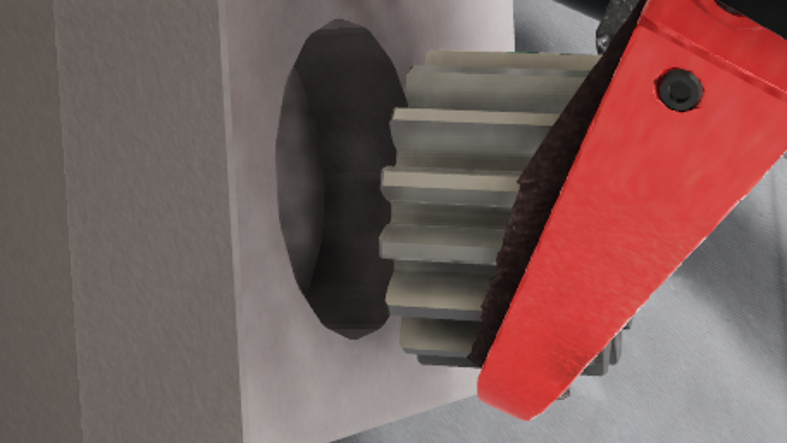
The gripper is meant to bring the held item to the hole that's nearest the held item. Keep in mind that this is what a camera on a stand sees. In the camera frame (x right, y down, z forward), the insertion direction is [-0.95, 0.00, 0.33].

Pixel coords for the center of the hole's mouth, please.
(353, 180)
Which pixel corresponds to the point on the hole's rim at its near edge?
(275, 181)
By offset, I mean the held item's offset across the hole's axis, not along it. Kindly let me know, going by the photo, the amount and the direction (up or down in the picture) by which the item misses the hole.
Down, 4.0 mm
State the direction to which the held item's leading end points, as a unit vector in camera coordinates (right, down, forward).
[-0.98, -0.06, 0.21]
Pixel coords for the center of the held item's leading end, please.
(429, 207)
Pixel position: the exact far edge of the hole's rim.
(419, 179)
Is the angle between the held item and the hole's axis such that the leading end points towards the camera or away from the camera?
towards
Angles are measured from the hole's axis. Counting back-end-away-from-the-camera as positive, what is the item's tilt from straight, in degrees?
7 degrees
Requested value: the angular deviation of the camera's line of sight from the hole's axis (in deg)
63
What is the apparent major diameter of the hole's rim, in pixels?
319
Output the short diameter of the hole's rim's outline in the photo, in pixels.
143
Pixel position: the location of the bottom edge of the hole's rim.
(360, 339)
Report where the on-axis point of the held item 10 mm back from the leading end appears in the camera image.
(500, 211)
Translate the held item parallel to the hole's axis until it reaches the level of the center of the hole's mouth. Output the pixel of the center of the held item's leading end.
(364, 209)
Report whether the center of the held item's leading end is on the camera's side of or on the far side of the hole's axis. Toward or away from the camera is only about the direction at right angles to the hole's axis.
far side
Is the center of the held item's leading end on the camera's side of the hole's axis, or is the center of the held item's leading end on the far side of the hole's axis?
far side
